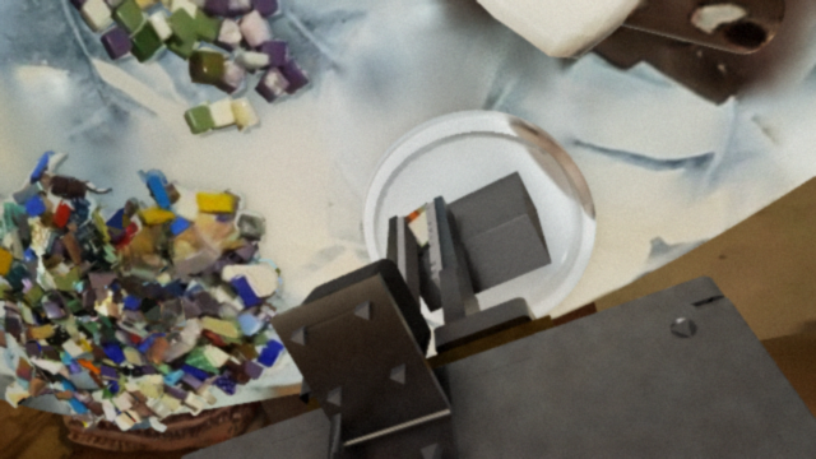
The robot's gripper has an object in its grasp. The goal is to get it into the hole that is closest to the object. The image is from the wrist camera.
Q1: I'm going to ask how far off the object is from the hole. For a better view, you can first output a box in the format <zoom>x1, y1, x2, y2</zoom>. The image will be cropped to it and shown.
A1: <zoom>390, 170, 520, 300</zoom>
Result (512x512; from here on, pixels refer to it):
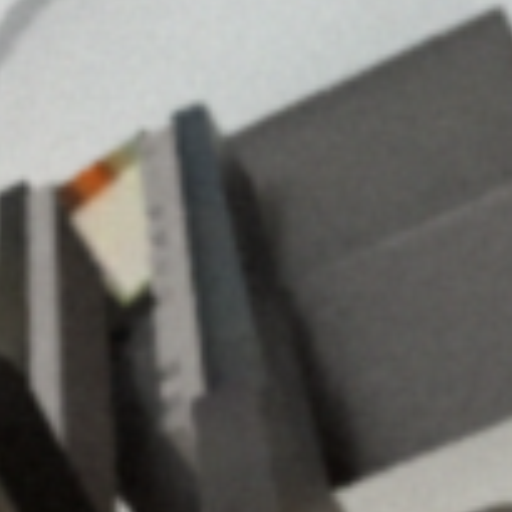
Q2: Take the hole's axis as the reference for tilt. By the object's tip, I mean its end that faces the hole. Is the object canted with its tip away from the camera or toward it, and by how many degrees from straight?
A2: Tip away from the camera, 17°
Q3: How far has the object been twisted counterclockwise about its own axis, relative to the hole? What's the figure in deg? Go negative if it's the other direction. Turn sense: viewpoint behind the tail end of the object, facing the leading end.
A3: 23
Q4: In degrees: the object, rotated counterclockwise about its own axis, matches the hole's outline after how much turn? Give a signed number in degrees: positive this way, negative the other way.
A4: -23
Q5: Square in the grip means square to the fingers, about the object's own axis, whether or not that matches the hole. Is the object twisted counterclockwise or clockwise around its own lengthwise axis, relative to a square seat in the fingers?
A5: Counterclockwise
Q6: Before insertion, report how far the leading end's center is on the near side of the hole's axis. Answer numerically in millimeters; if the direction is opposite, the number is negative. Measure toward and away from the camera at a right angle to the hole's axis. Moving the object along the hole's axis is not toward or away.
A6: -2.3
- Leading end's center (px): (162, 267)
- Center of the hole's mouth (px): (158, 318)
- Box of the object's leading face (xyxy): [110, 229, 215, 306]
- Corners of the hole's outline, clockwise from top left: (110, 332), (212, 286), (209, 303), (104, 351)
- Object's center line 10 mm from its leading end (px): (122, 197)
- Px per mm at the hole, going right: 9.5
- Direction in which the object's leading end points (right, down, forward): [0.44, 0.73, 0.52]
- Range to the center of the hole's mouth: 20.7 cm
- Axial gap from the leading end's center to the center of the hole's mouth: 4.0 mm
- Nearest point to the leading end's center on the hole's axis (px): (140, 287)
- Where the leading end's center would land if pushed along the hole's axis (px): (180, 298)
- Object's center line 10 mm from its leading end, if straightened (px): (117, 188)
